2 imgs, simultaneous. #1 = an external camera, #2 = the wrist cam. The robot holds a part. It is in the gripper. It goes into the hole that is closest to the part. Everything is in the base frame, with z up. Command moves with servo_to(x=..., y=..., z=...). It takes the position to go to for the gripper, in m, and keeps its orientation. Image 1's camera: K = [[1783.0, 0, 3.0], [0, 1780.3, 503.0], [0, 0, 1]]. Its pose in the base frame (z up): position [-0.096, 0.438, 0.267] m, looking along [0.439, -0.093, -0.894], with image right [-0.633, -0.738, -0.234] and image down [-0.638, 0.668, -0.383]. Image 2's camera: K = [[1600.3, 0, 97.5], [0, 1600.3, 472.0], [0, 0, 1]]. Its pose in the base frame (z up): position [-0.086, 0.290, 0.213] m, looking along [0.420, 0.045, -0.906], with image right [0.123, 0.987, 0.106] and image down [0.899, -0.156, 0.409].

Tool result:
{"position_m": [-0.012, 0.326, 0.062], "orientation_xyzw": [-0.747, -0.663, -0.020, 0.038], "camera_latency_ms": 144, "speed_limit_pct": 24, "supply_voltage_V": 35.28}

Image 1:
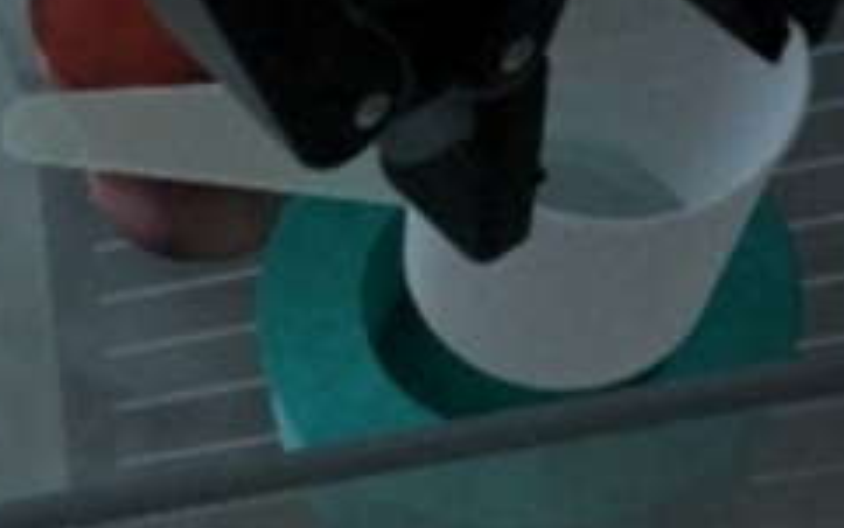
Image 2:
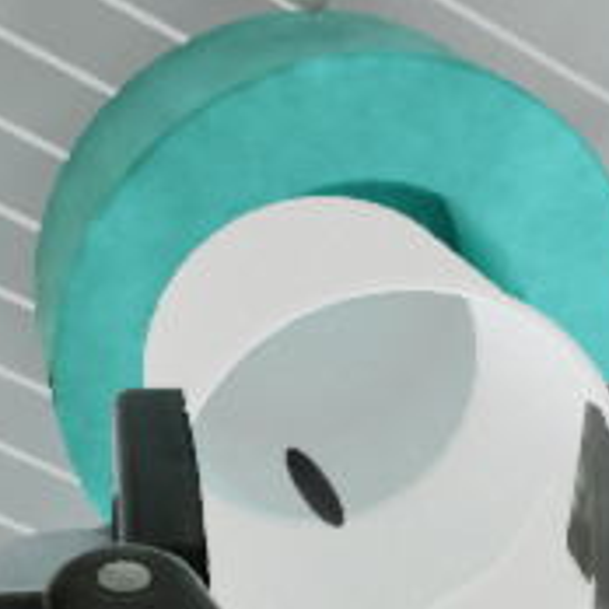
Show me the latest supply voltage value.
35.28 V

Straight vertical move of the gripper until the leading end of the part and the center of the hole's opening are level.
servo_to(x=-0.012, y=0.326, z=0.059)
